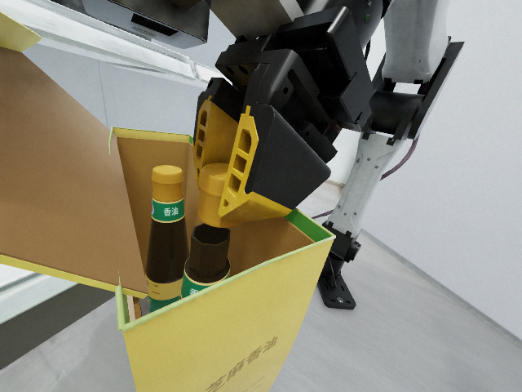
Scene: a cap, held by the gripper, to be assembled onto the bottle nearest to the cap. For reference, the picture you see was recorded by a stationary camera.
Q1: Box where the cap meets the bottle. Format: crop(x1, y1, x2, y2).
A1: crop(140, 130, 280, 270)
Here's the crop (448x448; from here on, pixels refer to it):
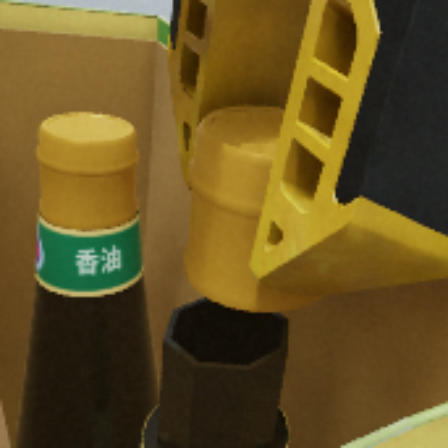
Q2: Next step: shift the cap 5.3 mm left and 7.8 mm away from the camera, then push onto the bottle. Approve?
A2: Not yet. That move goes the wrong way. Shift the cap 5.3 mm left and 7.8 mm towards the camera. Then slide it straight on.
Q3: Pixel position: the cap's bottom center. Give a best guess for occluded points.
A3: (260, 267)
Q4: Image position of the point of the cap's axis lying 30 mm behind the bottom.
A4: (275, 147)
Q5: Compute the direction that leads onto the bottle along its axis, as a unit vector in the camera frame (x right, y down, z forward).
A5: [-0.19, 0.89, 0.41]
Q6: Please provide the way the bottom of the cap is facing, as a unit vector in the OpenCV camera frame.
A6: [-0.19, 0.88, 0.43]
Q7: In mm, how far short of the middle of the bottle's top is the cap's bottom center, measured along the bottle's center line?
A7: 11.8 mm
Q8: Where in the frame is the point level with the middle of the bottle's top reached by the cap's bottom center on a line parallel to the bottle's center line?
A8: (255, 310)
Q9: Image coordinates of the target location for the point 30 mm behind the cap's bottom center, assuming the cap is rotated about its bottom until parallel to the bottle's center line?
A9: (275, 146)
